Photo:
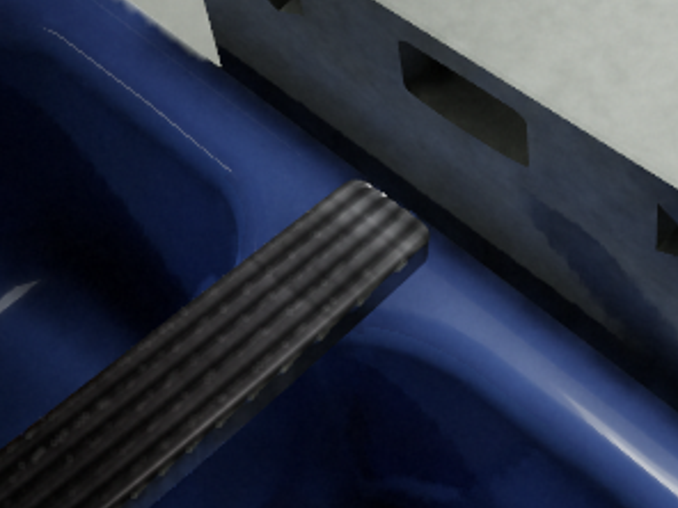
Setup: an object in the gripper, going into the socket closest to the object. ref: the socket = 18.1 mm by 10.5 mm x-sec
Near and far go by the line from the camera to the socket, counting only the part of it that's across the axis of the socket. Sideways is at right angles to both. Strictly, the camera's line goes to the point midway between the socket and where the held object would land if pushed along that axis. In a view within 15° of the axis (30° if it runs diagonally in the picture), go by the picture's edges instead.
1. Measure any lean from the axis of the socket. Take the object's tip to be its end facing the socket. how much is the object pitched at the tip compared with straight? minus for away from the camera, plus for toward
-7°
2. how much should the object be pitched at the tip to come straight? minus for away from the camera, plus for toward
+7°
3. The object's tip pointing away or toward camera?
away
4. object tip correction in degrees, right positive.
-5
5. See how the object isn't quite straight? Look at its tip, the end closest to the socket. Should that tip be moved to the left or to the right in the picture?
Left
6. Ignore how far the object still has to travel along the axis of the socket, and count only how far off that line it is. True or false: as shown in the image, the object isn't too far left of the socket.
True
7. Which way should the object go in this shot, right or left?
It should go left.
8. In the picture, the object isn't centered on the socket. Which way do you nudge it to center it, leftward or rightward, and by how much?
Leftward, 3 mm
